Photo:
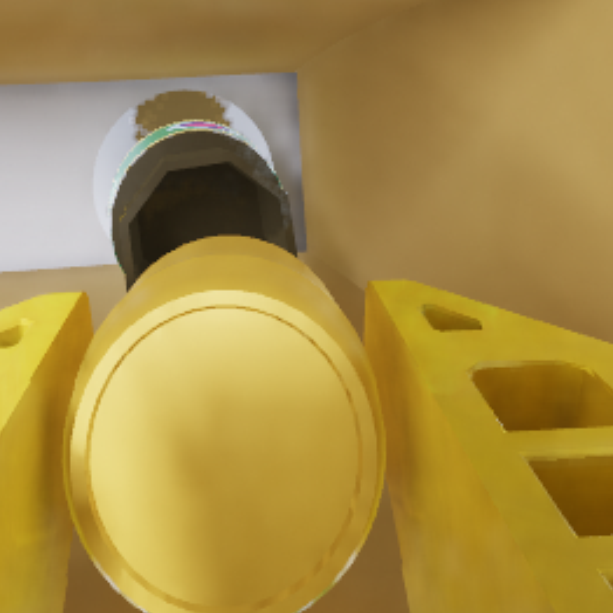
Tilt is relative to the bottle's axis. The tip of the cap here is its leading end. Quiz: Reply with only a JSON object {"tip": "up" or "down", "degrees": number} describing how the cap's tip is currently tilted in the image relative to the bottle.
{"tip": "down", "degrees": 2}
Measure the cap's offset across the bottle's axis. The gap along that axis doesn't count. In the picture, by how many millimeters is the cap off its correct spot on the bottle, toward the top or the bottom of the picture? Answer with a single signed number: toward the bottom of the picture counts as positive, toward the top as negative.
+14.8 mm
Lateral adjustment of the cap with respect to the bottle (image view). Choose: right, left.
Left
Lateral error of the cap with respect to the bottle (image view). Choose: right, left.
Right
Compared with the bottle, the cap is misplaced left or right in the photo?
Right
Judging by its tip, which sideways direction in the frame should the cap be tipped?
Left
